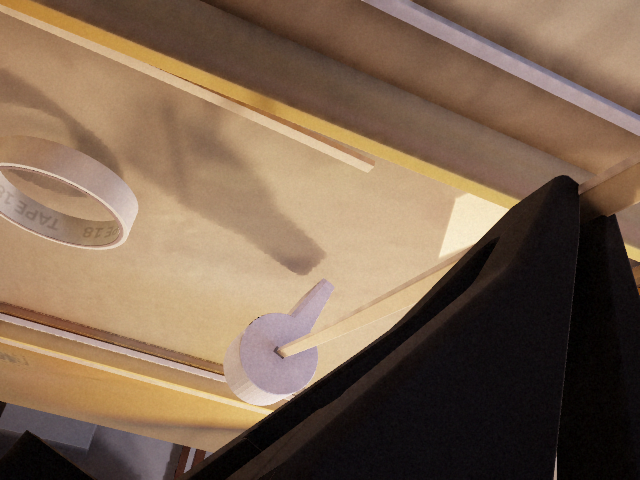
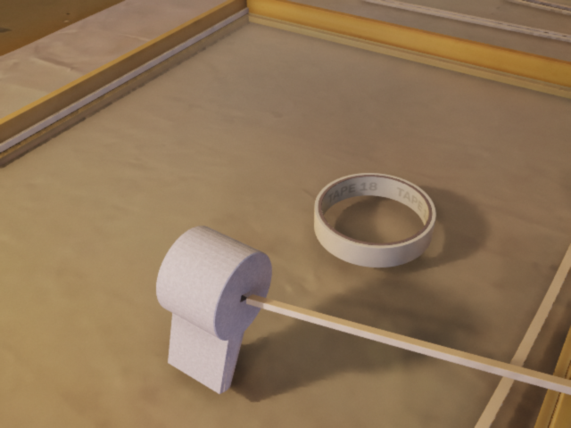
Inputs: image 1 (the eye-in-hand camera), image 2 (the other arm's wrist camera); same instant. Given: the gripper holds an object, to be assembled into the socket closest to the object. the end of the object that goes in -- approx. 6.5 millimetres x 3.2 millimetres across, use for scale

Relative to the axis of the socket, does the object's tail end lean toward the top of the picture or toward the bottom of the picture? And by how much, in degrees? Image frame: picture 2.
10 degrees up

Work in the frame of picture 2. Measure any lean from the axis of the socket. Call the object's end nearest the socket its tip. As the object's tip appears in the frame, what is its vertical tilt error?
Tip tilted down

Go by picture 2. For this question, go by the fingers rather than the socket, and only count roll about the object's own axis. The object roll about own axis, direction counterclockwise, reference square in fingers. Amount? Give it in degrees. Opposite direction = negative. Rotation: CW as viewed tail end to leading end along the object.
0

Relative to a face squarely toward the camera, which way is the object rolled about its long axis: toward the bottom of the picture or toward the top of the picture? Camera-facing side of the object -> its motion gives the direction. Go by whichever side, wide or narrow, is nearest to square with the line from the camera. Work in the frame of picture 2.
Down

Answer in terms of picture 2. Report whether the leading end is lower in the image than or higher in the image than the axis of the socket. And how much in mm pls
0 mm

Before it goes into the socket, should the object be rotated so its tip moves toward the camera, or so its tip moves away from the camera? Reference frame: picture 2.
It should be rotated so its tip moves toward the camera.

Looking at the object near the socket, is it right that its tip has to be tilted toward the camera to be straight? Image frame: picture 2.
Yes
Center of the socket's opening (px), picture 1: x=279, y=352
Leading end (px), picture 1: x=282, y=352
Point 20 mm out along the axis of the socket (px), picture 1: x=292, y=343
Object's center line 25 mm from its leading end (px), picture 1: x=291, y=347
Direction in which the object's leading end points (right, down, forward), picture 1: [-0.26, 0.28, 0.92]
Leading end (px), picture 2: x=249, y=299
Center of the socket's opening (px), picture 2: x=244, y=296
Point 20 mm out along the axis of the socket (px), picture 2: x=278, y=313
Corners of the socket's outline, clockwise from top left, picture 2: x=241, y=295, x=249, y=291, x=248, y=298, x=239, y=302
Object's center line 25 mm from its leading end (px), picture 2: x=294, y=311
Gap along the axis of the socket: 3 mm
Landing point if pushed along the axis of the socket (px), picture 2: x=244, y=296
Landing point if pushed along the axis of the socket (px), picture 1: x=280, y=353

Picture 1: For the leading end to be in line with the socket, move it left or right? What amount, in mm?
0 mm
